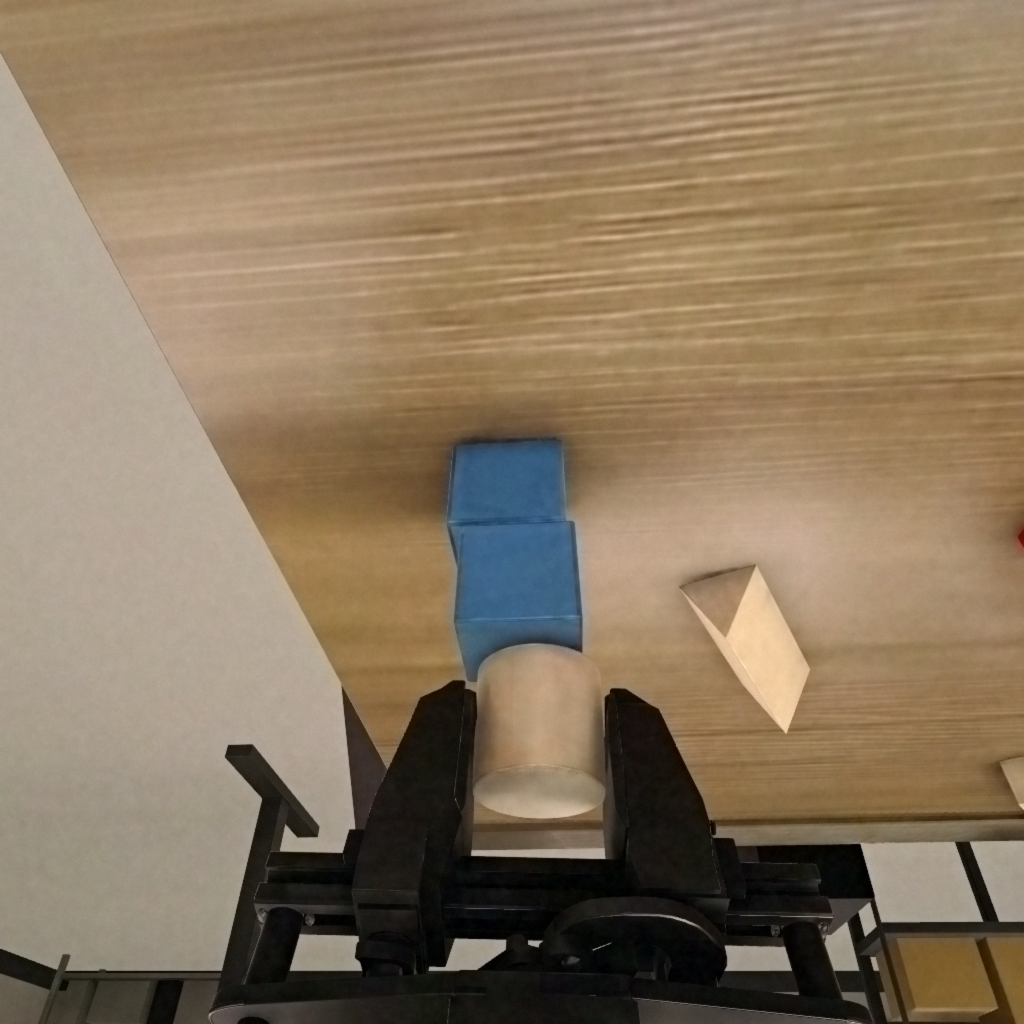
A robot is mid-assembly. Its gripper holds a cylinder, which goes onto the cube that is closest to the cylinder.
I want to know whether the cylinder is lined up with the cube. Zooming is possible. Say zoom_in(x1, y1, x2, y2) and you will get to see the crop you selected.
zoom_in(390, 560, 650, 820)
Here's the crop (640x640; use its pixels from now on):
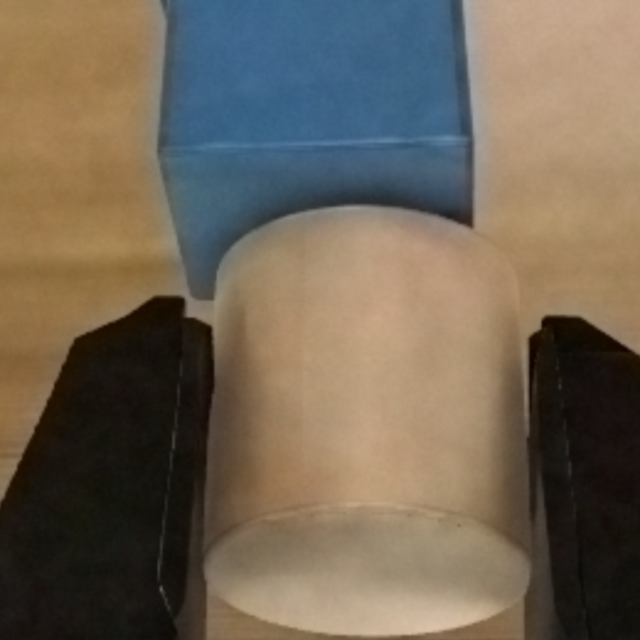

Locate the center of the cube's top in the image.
[323, 227]

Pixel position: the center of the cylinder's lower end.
[366, 282]

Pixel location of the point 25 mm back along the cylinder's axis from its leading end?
[365, 533]

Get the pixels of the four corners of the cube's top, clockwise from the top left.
[151, 150], [475, 140], [477, 297], [189, 304]

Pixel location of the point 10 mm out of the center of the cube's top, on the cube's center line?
[322, 323]

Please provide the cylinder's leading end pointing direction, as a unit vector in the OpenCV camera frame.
[0.03, -0.75, 0.66]

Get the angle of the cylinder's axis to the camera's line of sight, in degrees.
60.5°

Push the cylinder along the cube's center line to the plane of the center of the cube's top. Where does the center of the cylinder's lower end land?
[366, 271]

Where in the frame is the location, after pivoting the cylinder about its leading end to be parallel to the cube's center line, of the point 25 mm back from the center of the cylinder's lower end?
[368, 533]

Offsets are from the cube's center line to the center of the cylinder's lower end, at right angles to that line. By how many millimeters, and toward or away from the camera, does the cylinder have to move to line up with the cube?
8.2 mm toward the camera.

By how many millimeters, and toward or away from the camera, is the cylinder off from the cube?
8.2 mm away from the camera.

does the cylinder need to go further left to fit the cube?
yes

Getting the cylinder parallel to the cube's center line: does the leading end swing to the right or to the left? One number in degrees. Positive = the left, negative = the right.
0.6
